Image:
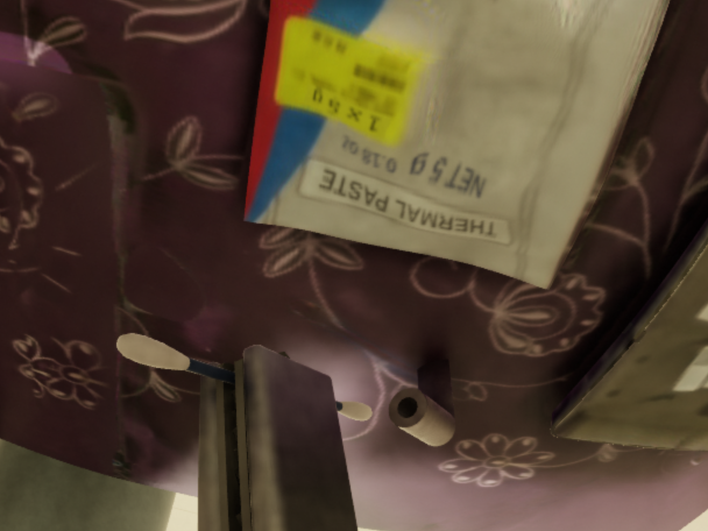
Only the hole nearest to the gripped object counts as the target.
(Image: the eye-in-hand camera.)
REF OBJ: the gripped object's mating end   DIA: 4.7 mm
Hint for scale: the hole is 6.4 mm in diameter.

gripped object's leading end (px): [368, 413]
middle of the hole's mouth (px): [407, 407]
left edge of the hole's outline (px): [397, 410]
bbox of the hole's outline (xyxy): [397, 397, 417, 418]
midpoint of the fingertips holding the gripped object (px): [268, 375]
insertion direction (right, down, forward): [0.55, 0.56, 0.62]
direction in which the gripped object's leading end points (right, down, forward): [0.59, 0.42, 0.69]
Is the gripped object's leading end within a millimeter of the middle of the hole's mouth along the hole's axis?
no
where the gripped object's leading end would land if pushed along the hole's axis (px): [394, 429]
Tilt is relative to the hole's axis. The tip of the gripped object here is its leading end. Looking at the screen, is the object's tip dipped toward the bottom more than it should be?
No
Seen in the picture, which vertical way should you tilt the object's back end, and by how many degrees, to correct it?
Up, 8°
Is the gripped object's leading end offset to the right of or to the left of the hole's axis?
left
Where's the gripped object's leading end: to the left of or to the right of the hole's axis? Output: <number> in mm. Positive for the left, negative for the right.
4.5
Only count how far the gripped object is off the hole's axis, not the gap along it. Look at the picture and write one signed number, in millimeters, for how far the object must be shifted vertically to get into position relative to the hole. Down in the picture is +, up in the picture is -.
-5.6 mm
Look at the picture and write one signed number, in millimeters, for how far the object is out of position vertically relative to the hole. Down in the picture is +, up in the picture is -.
+5.6 mm
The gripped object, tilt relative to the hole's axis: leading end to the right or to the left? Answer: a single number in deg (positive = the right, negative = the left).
3
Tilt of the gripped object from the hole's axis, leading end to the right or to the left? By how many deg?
right, 3°
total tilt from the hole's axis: 9°
